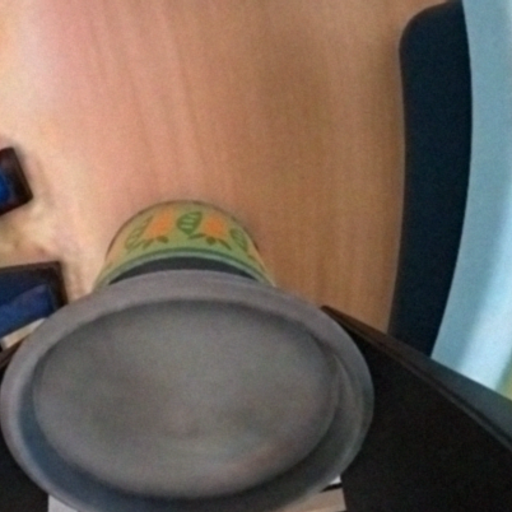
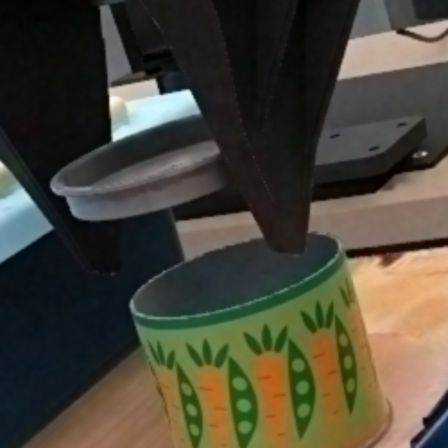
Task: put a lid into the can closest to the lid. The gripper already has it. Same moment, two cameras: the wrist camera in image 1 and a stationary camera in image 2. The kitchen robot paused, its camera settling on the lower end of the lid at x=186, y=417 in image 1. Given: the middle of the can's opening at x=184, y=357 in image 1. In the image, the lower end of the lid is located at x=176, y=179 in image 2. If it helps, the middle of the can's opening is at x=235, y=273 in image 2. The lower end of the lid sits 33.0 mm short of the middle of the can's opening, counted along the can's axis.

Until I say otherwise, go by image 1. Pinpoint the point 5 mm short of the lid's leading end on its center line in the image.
x=187, y=438

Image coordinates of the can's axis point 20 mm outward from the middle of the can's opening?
x=185, y=409

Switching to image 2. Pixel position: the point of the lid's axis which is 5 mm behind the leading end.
x=170, y=161

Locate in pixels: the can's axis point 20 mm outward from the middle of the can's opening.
x=215, y=207

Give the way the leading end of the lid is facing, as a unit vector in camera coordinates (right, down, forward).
[0.29, 0.90, 0.32]

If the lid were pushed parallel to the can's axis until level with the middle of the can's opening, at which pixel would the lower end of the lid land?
x=210, y=289

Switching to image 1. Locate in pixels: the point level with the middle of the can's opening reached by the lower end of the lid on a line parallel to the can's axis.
x=184, y=322

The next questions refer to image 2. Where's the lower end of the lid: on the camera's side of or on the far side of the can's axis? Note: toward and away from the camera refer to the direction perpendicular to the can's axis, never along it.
camera's side

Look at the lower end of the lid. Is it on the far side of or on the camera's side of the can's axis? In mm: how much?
9 mm to the camera's side

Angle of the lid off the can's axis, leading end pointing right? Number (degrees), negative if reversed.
1

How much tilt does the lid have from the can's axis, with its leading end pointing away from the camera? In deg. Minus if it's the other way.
0
